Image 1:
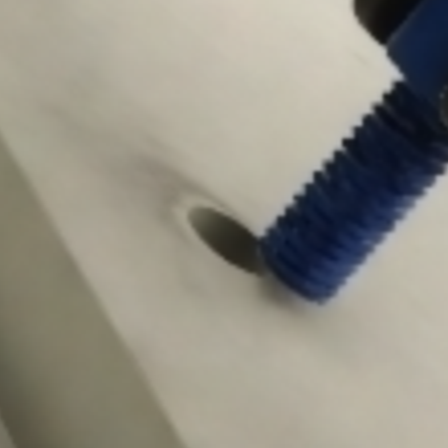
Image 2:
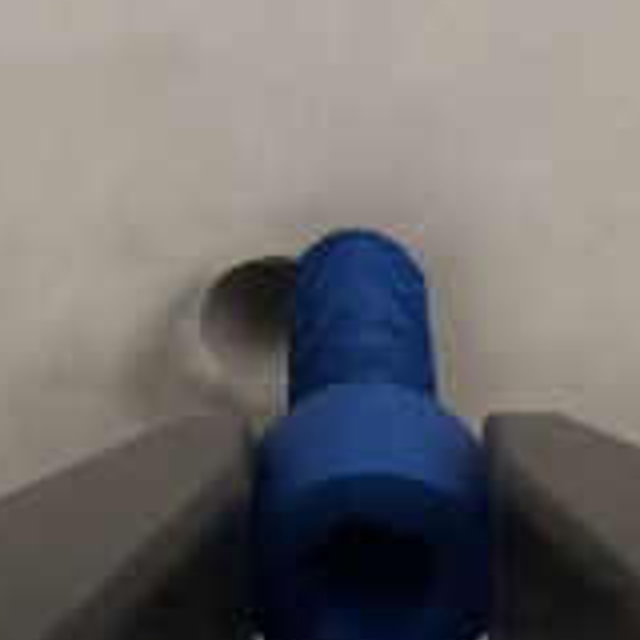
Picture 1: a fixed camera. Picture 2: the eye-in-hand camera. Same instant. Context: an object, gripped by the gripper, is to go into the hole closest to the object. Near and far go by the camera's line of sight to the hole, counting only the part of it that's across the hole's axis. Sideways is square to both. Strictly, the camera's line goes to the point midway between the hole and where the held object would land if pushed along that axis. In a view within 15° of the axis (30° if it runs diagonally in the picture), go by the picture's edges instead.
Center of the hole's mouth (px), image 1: [232, 239]
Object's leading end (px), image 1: [291, 272]
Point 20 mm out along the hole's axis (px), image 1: [369, 61]
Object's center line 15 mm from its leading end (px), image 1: [405, 142]
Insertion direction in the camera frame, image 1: [-0.49, 0.76, 0.43]
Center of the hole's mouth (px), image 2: [274, 322]
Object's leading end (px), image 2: [357, 289]
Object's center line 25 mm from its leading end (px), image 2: [369, 546]
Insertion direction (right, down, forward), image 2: [-0.01, -0.40, 0.92]
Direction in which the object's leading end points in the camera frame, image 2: [0.00, -0.34, 0.94]
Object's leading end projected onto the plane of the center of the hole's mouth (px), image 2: [356, 275]
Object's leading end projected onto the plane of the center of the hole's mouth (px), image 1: [281, 285]

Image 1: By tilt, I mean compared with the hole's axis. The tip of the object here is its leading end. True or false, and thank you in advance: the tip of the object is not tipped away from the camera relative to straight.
True

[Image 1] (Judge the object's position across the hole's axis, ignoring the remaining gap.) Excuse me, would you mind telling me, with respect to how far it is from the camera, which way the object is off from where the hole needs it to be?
Too near the camera

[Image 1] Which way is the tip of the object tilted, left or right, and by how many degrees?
Left, 2 degrees
